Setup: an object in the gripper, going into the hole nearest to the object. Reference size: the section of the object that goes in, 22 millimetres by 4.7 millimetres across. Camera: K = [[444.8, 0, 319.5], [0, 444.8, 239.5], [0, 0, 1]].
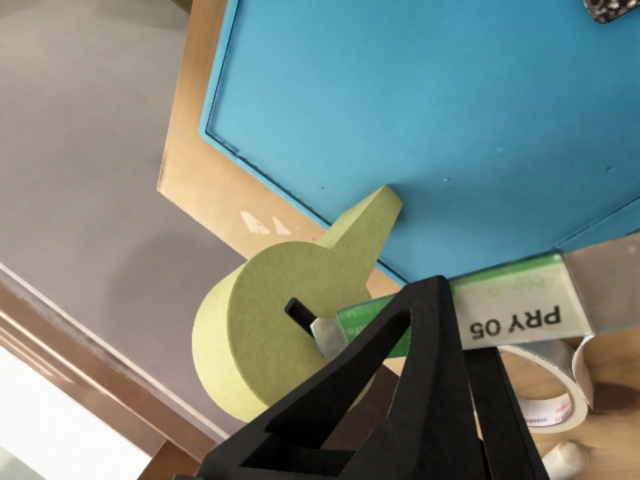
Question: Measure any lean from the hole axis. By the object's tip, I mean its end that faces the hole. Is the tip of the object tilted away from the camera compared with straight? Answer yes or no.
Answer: no
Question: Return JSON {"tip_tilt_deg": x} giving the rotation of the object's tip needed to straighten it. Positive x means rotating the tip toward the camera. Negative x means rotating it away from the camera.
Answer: {"tip_tilt_deg": -7}
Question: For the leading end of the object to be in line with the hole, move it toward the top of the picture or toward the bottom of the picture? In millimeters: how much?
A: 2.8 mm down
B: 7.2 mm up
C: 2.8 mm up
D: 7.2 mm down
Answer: B
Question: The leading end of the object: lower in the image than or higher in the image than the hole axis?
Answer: Lower
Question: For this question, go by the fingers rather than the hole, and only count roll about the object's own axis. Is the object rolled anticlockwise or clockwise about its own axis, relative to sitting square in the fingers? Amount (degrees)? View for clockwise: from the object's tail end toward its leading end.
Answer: 26° clockwise
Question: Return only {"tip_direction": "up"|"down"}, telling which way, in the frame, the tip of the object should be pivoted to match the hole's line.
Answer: {"tip_direction": "down"}
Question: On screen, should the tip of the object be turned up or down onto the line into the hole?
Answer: down
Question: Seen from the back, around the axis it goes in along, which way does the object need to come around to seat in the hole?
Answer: Counterclockwise
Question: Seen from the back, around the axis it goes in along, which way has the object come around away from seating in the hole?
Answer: Clockwise
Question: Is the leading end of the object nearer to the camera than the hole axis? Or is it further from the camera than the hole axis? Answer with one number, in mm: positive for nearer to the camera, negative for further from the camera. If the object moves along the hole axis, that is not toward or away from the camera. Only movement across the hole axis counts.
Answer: 4.9
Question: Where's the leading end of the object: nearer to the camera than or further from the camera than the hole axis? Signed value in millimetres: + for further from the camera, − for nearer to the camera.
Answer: -4.9
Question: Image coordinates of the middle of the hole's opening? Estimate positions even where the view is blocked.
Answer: x=312, y=325
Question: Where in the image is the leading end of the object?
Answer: x=315, y=342
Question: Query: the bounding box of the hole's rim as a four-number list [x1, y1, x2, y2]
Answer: [288, 301, 333, 348]
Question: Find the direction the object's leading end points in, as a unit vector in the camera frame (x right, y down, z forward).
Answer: [-0.66, 0.28, 0.70]
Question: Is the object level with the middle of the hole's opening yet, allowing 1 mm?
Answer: No
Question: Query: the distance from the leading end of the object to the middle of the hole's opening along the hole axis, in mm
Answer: 5.6
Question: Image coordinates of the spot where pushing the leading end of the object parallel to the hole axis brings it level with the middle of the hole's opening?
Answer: x=308, y=344
